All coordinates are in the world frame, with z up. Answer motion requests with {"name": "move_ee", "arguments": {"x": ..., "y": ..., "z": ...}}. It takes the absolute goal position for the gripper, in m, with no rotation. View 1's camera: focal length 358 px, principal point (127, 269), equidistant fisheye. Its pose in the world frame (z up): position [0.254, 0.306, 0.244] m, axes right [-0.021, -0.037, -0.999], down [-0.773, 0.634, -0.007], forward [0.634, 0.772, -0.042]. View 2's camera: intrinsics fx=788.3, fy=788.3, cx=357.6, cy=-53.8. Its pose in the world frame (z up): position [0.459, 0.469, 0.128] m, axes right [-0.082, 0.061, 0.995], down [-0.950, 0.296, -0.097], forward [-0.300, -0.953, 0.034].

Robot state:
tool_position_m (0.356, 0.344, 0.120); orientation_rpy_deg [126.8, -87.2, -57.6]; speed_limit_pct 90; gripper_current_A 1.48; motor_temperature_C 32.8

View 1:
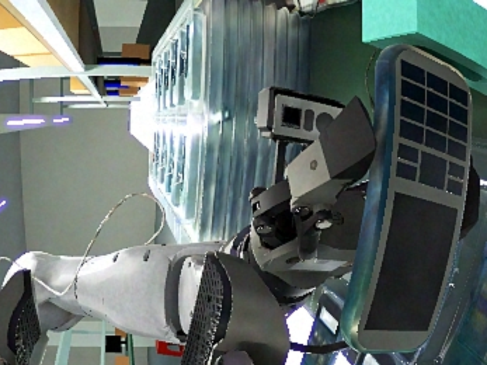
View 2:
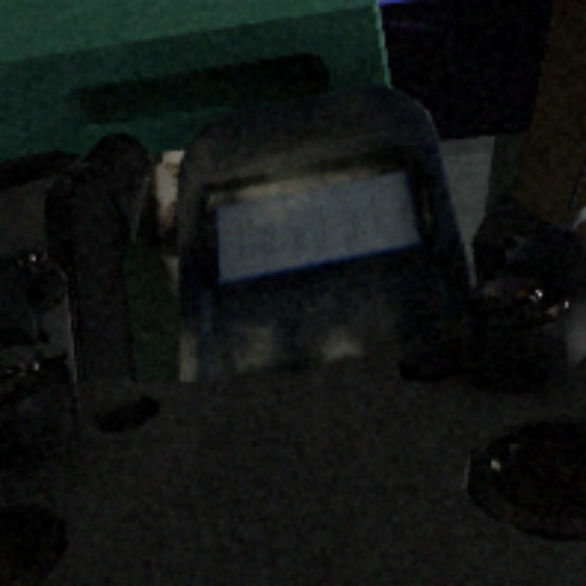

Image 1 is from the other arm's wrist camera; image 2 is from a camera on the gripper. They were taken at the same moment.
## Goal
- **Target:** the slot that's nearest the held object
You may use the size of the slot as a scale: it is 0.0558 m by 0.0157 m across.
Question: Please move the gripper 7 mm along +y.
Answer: {"name": "move_ee", "arguments": {"x": 0.356, "y": 0.351, "z": 0.120}}
